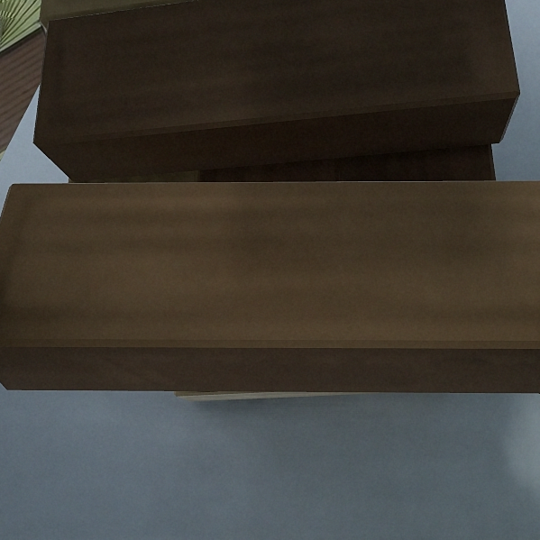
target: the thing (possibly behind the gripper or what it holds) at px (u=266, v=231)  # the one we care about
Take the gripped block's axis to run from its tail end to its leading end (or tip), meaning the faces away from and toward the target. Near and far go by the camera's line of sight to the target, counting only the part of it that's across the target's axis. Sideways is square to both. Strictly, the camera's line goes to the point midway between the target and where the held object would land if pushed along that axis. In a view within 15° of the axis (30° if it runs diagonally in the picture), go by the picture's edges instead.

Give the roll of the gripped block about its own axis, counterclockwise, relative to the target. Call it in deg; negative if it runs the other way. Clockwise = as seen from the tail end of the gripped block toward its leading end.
1

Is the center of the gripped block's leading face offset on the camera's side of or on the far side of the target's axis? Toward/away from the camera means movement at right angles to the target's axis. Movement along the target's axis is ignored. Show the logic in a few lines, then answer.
Leading end at (280, 311), target at (266, 231)
Gap along the axis ≈ 7.9 mm
Pushed straight on, it lands at (288, 324)
Its miss has a component of 92.9 px towards the camera
Scale that way ≈ 6.62 px/mm
Offset = 92.9 / 6.62 = 14.0 mm
Answer: Camera's side

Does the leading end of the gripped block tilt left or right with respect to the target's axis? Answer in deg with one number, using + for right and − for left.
-14

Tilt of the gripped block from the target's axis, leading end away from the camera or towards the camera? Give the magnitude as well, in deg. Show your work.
Leading end at (280, 311)
10 mm back along its center line: (281, 269)
If it were straight, that would be at (268, 290)
The difference has a component of 14.2 px away from the camera
At about 8.34 px/mm, that's 14.2 / 8.34 = 1.7 mm
Its tail end leans asin(1.7 / 10) = 10° that way, so its leading end points towards the camera
Answer: Towards, 10°
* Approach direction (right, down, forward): [0.18, 0.32, 0.93]
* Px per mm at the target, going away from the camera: 6.3
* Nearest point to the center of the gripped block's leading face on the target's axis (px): (257, 211)
